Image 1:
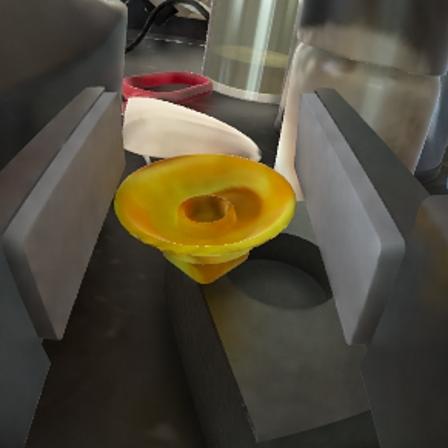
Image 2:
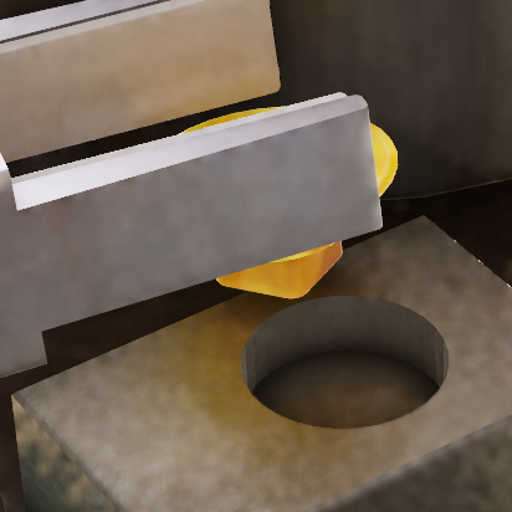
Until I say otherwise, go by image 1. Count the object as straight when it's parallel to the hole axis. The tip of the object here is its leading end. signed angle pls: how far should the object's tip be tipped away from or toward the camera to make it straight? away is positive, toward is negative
-3°

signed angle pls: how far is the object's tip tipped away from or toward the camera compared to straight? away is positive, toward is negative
+3°

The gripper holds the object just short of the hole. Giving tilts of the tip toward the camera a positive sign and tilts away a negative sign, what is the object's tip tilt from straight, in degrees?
-3°

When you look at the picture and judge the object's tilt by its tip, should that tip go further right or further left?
The tip should go further left.

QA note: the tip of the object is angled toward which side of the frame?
Right

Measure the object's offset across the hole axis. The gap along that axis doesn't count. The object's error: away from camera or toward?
Toward the camera.

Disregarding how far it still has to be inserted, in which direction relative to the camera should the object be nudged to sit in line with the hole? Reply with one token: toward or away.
away

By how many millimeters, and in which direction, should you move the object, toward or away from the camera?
7.2 mm away from the camera

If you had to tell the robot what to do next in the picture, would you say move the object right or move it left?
I'd say move it right.
